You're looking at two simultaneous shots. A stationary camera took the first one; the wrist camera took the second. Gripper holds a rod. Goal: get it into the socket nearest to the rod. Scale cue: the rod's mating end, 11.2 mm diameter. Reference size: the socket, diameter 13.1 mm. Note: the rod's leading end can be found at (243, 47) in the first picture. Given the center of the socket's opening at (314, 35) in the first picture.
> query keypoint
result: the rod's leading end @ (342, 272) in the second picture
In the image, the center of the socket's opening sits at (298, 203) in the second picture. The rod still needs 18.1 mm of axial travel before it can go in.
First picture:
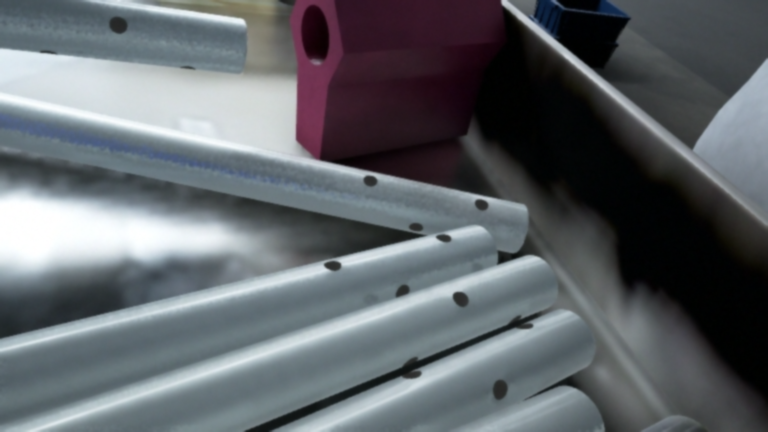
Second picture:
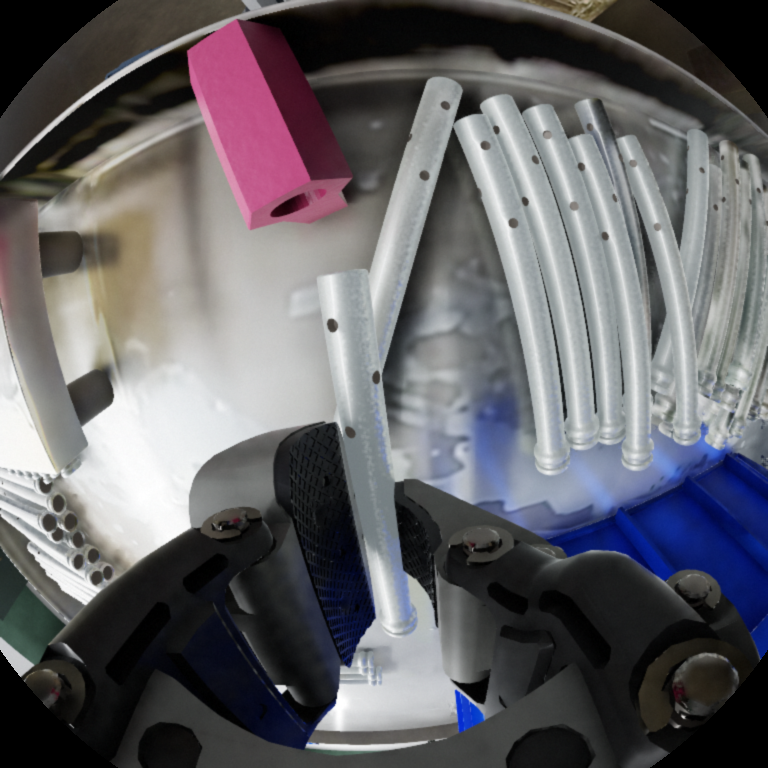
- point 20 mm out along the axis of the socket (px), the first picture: (229, 40)
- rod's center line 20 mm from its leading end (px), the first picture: (138, 33)
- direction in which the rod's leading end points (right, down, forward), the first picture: [0.92, 0.01, 0.40]
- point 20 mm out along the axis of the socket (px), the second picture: (334, 284)
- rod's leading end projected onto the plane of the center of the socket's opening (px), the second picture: (309, 198)
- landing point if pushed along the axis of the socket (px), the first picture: (319, 42)
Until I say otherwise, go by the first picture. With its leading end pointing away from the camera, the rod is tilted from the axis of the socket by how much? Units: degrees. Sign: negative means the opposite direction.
-12
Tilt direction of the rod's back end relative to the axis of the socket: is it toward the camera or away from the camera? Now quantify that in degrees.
12° away
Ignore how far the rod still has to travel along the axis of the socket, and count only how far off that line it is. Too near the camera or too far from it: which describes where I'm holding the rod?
Too near the camera.
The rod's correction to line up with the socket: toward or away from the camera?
Away
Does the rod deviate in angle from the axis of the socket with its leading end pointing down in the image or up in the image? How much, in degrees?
11° down
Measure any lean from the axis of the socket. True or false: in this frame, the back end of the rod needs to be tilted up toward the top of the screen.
False
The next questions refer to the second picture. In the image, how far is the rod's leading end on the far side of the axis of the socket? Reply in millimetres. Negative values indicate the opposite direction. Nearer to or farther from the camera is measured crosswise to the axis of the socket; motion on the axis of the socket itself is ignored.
0
